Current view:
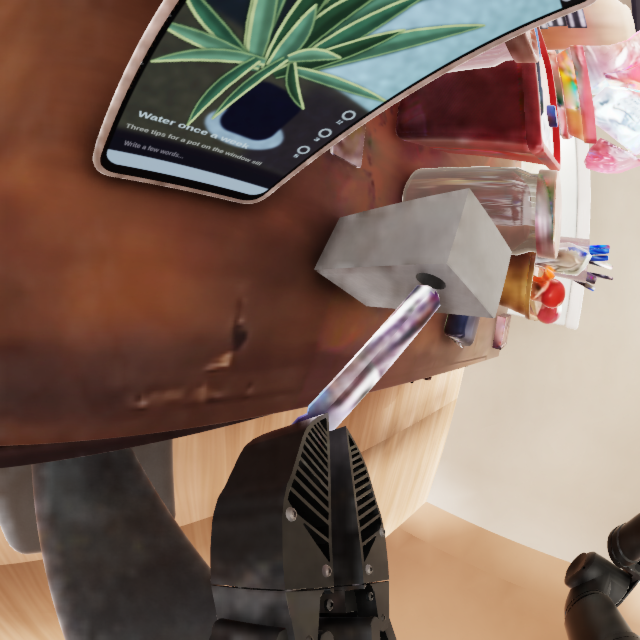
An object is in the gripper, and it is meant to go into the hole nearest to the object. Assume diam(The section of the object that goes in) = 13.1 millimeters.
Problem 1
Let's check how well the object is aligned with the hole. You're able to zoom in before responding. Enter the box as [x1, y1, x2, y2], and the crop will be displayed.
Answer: [340, 220, 520, 400]
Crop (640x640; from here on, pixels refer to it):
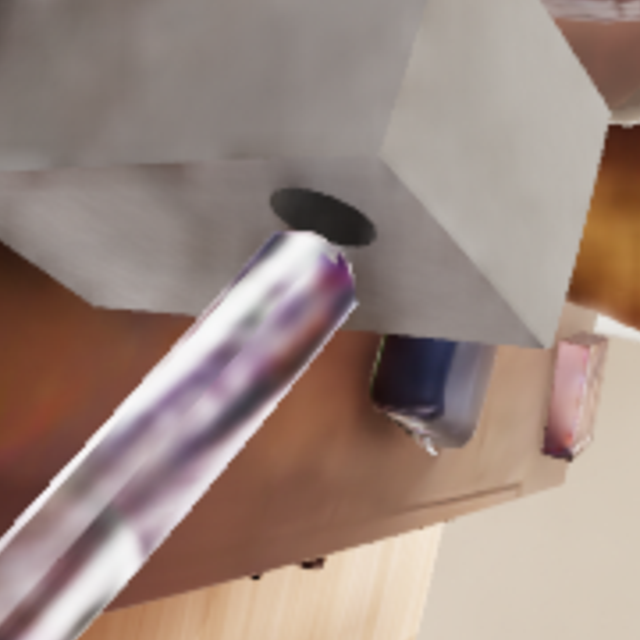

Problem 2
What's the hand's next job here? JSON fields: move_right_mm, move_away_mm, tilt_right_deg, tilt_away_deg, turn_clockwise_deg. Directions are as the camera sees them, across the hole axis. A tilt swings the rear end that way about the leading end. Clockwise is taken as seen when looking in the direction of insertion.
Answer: {"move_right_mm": -1.8, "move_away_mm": -0.2, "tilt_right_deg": 18, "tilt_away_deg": 1, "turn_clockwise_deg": 0}

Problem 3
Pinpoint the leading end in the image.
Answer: (325, 255)

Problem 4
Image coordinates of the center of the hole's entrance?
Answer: (322, 218)

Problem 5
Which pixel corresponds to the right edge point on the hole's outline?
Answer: (376, 238)

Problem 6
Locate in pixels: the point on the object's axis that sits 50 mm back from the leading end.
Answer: (45, 581)

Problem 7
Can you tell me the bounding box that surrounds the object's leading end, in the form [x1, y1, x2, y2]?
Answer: [288, 222, 362, 287]

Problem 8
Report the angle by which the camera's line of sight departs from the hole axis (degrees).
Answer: 67°

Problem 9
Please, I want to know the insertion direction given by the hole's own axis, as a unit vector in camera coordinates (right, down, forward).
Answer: [0.41, -0.90, 0.17]

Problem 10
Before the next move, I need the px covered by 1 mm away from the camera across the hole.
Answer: 3.3

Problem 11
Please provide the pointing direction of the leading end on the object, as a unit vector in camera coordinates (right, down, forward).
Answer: [0.67, -0.73, 0.10]

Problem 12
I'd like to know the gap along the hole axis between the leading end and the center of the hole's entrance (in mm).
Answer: 4.3 mm

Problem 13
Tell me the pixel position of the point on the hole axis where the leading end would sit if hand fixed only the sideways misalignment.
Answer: (311, 249)

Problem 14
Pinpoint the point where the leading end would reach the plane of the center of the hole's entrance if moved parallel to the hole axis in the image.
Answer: (336, 224)

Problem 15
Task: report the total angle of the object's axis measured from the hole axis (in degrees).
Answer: 18°
